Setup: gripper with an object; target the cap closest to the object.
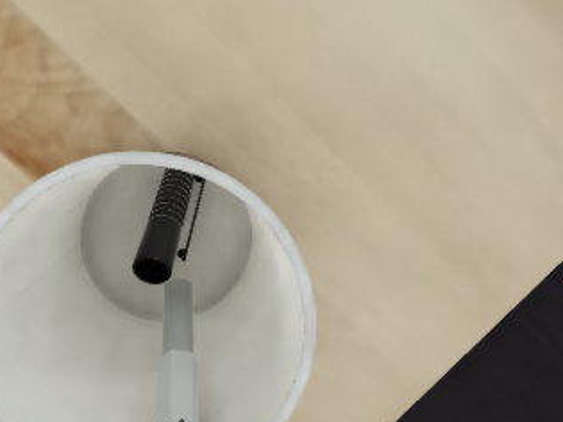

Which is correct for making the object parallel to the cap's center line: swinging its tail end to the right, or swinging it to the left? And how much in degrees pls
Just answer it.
10° left
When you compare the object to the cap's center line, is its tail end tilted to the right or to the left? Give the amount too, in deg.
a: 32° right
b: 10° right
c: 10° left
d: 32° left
b
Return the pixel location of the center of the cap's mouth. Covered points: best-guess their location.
(151, 271)
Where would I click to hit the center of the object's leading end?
(178, 288)
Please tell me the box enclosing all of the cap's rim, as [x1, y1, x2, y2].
[135, 259, 168, 282]
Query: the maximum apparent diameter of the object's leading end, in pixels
30
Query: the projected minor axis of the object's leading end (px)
20
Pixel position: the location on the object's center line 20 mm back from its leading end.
(177, 342)
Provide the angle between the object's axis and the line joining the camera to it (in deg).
48
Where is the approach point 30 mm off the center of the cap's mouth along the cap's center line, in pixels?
(128, 349)
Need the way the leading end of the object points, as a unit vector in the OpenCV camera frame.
[-0.08, -0.65, 0.76]
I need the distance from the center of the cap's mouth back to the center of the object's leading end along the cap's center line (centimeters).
0.62
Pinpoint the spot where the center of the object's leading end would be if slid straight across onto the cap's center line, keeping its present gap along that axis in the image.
(147, 286)
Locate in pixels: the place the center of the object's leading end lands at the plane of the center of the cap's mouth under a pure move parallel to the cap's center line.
(182, 273)
